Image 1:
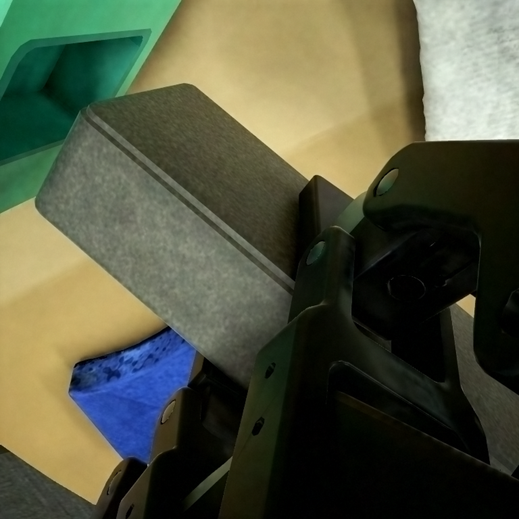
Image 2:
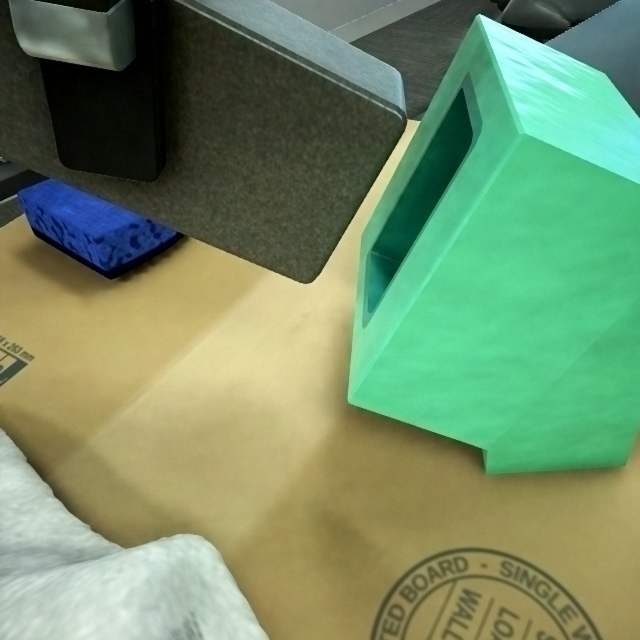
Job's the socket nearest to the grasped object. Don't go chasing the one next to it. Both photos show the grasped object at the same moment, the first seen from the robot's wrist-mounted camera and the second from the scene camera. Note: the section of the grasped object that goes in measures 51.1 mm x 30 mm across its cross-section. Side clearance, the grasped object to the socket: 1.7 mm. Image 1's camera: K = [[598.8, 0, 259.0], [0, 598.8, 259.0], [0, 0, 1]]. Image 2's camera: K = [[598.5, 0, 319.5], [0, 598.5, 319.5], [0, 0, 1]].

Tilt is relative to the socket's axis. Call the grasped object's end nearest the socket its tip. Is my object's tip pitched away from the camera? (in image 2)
Yes.
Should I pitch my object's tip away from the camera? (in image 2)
No.
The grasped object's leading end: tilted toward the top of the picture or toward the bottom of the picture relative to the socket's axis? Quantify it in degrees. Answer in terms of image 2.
3° down
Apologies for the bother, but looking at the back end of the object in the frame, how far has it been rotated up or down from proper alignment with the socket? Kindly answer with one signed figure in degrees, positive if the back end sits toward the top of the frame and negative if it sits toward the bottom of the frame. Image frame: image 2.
+3°
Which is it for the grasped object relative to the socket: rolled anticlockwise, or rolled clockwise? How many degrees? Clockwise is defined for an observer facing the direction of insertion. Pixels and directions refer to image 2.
1° anticlockwise
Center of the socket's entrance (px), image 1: (65, 97)
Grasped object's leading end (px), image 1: (114, 136)
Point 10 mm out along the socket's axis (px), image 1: (98, 123)
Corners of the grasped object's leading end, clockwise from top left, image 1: (80, 98), (186, 79), (137, 161), (25, 205)
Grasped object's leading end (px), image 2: (359, 185)
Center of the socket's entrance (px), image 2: (412, 206)
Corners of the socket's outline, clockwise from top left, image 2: (461, 84), (475, 141), (366, 321), (370, 250)
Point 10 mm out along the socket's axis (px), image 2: (377, 192)
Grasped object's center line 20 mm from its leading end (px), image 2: (286, 151)
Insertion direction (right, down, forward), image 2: [0.93, 0.33, 0.17]
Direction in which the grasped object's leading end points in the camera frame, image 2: [0.90, 0.36, 0.23]
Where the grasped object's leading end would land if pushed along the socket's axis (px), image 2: (412, 207)
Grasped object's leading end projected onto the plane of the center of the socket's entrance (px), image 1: (66, 96)
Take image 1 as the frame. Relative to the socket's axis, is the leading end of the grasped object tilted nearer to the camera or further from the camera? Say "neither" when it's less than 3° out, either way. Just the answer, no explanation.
Further
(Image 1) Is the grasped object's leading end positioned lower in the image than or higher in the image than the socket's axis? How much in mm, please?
0 mm
